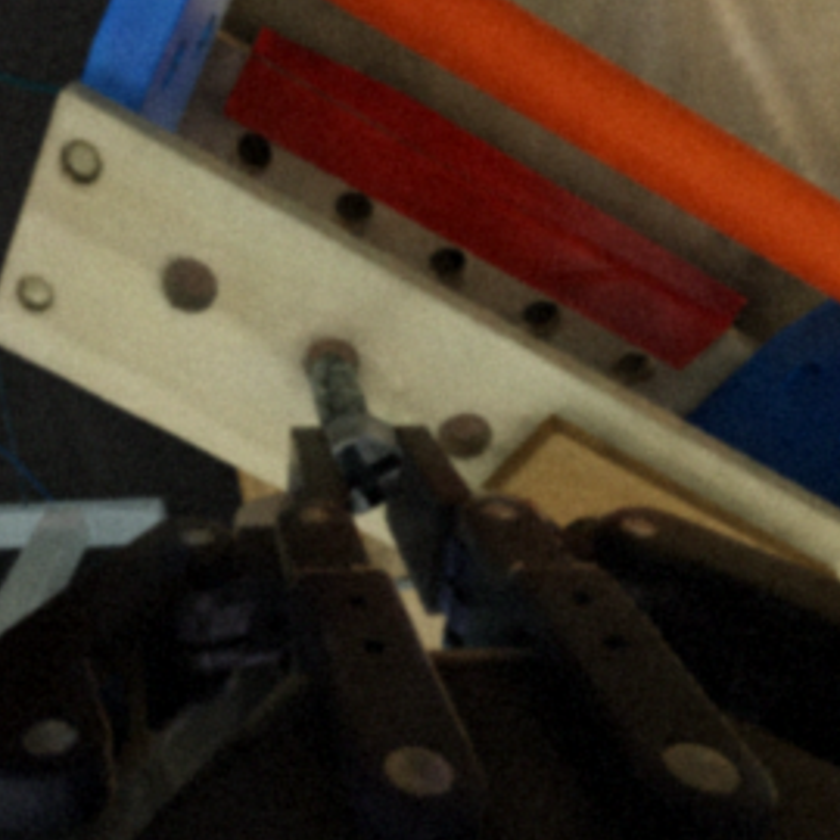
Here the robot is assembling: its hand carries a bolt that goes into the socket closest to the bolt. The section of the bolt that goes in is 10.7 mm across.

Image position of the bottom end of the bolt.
(327, 364)
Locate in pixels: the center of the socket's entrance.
(331, 363)
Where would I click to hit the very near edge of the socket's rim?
(336, 338)
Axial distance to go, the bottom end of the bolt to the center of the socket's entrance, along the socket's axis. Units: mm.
4.7 mm
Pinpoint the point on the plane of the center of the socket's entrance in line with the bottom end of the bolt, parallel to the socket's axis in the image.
(329, 355)
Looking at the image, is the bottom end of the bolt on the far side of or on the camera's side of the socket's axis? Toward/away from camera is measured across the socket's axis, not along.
camera's side
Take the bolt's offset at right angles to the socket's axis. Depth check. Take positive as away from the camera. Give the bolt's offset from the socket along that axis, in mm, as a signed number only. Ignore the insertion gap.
-2.2
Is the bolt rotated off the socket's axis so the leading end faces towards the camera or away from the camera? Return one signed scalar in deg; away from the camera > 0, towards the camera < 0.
+5
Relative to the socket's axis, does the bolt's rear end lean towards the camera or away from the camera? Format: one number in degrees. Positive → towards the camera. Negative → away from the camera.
+5
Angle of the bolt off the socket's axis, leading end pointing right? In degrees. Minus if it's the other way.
-12
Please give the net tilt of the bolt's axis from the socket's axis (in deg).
13 degrees
